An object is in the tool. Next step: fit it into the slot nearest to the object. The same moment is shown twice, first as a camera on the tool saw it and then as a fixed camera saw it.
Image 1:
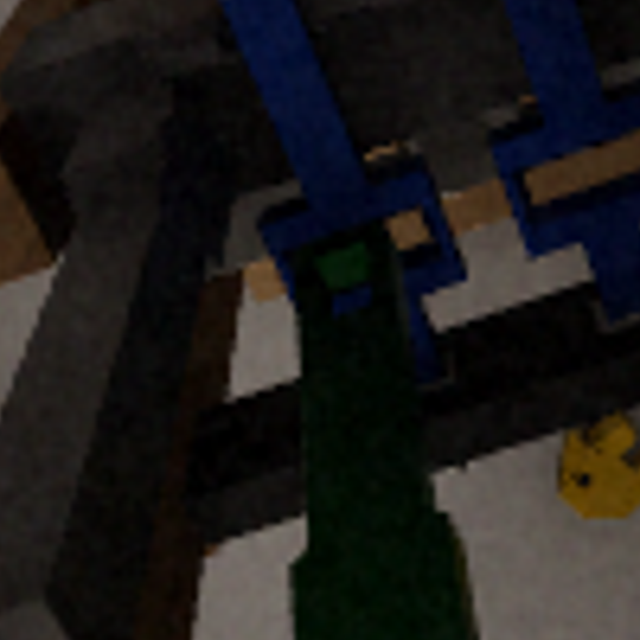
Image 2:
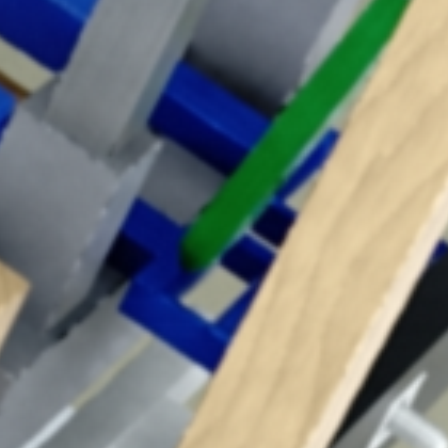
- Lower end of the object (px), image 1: x=344, y=235
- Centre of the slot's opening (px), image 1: x=364, y=255
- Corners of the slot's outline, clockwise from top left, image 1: x=286, y=253, x=421, y=206, x=440, y=256, x=308, y=302
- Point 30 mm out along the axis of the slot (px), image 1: x=366, y=367
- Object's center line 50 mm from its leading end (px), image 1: x=371, y=504
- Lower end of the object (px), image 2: x=198, y=254
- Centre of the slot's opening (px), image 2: x=223, y=276
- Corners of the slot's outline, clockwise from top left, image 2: x=168, y=290, x=231, y=232, x=276, y=262, x=214, y=321
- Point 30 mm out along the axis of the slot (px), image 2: x=313, y=103
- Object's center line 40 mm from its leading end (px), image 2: x=359, y=52
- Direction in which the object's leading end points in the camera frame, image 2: [-0.55, 0.62, 0.57]
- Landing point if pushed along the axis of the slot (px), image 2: x=194, y=263
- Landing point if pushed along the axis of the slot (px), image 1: x=344, y=230

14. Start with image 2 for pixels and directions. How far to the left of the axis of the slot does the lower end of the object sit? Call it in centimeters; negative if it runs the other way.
0.4

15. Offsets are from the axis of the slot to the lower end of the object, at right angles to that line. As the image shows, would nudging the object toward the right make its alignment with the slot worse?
No

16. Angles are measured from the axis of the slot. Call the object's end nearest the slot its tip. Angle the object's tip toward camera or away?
toward

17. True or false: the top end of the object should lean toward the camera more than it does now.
False

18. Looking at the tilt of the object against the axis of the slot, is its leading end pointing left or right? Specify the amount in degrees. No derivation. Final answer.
Left, 9 degrees

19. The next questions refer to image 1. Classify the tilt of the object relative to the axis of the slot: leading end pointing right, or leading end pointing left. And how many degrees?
Left, 3 degrees

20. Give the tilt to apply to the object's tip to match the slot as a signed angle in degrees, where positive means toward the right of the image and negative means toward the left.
+3°
